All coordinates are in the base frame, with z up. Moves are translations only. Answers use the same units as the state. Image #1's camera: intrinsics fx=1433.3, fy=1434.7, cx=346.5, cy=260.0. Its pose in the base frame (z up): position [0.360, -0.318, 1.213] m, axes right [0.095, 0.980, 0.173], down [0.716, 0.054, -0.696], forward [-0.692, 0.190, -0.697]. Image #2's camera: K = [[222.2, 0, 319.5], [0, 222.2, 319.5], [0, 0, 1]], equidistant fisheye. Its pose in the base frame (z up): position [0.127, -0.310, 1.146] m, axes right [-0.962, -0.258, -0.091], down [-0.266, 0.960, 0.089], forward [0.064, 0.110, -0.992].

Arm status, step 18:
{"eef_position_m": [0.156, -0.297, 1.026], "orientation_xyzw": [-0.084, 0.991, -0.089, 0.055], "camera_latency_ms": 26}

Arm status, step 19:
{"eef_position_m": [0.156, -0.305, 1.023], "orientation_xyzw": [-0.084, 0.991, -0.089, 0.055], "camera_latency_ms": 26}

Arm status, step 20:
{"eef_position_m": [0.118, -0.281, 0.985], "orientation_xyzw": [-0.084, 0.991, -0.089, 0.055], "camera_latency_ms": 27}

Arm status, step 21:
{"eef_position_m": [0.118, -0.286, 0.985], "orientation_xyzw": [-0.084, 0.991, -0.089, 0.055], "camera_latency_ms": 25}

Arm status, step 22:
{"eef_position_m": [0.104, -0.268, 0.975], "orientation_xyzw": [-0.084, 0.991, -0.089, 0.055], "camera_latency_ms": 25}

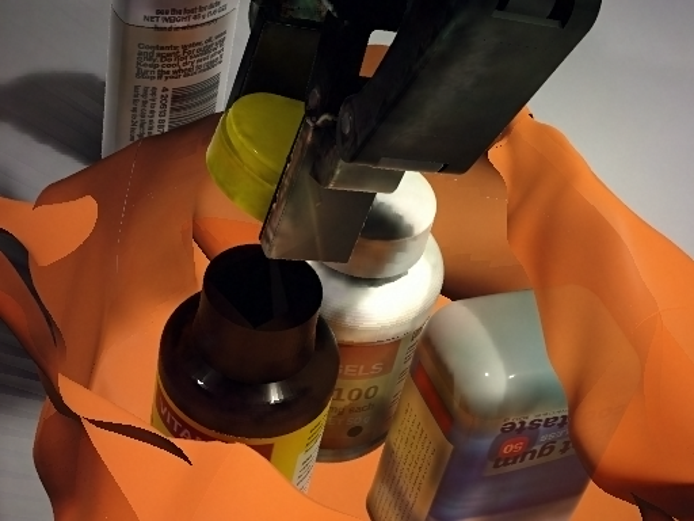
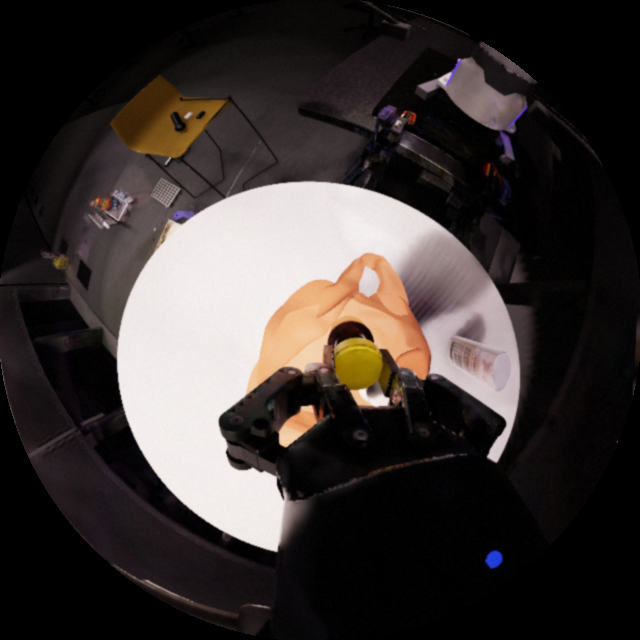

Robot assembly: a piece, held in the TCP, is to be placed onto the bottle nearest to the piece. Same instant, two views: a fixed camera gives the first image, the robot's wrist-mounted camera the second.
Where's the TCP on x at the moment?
0.104
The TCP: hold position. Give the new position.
[0.104, -0.268, 0.975]
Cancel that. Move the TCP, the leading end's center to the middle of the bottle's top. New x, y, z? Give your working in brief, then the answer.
Now at [0.104, -0.268, 0.975]
Move by [0.001, 0.000, -0.035]
x: 0.104 + 0.001 = 0.105
y: -0.268 + 0.000 = -0.268
z: 0.975 - 0.035 = 0.940
So: [0.105, -0.268, 0.940]
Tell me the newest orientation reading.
[-0.084, 0.991, -0.089, 0.055]
